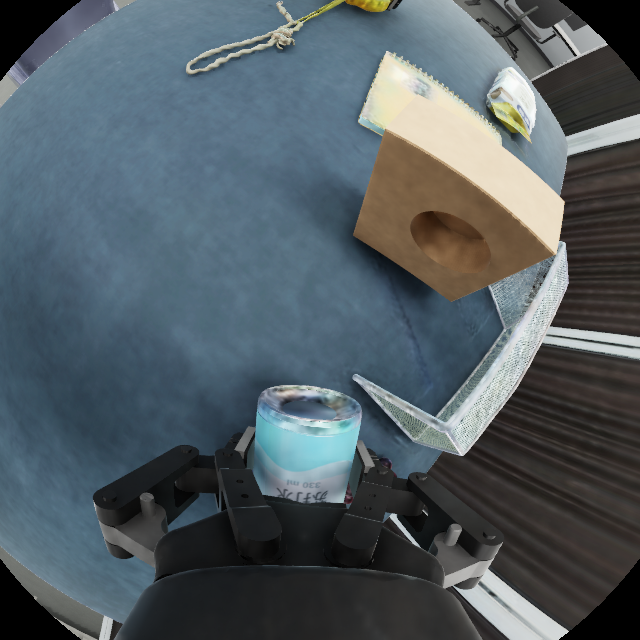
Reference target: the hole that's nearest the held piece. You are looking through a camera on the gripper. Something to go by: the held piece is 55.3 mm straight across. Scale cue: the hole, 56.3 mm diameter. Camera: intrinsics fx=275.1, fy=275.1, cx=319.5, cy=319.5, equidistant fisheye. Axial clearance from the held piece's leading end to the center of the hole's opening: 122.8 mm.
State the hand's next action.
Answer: Swing the held piece's back end 24° left and 15° towards the camera, pivoting on its leading end. Move the held piece 21 mm right and 4 mm away from the camera. Then slide it straight in.
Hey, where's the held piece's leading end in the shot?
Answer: (311, 400)
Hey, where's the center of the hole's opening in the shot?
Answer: (449, 244)
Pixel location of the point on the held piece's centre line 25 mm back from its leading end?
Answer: (305, 441)
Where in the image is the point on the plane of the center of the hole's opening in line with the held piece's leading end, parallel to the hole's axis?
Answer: (422, 224)
